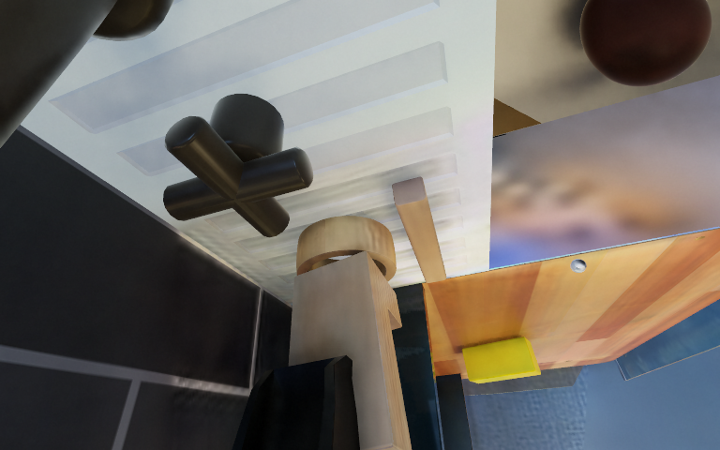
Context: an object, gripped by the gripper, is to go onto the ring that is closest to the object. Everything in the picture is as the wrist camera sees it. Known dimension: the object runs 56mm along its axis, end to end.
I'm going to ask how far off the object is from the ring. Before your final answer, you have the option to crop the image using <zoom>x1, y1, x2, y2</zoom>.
<zoom>190, 120, 520, 450</zoom>
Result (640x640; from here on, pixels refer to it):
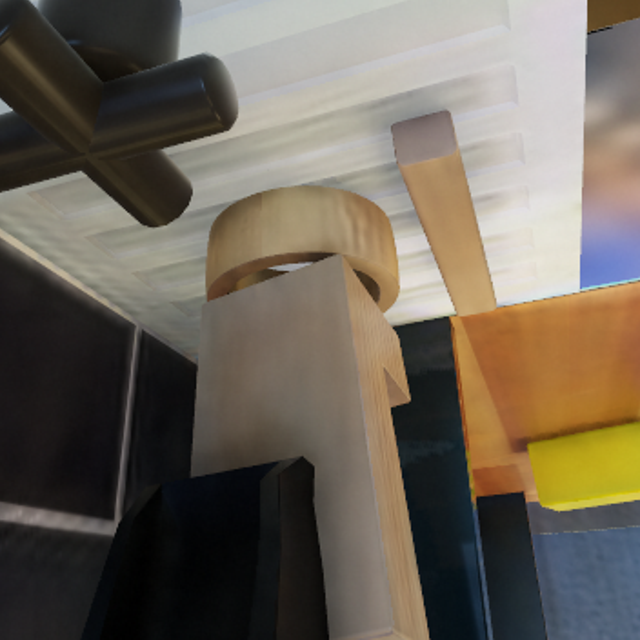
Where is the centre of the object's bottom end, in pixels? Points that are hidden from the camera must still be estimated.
(305,319)
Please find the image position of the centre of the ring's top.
(304,298)
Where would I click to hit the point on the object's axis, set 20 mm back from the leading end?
(312,416)
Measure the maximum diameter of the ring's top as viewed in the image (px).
195
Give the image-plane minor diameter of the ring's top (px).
84
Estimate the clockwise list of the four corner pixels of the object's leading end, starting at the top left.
(200,302), (341,251), (398,335), (275,375)
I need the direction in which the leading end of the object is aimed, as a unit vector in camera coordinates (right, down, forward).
[-0.09, -0.69, 0.72]
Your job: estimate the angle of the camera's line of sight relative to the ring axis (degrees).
65
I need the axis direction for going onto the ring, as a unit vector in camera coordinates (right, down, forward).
[-0.06, -0.83, 0.55]
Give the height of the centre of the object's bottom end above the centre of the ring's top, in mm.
7
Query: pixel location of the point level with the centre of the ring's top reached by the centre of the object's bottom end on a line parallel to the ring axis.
(303,286)
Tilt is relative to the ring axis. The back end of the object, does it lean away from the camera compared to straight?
No
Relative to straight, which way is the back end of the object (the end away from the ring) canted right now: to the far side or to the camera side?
Camera side
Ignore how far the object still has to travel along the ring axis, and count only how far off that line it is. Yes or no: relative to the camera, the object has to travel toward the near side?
No
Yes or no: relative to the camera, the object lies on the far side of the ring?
No
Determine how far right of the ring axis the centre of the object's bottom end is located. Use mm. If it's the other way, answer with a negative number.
0
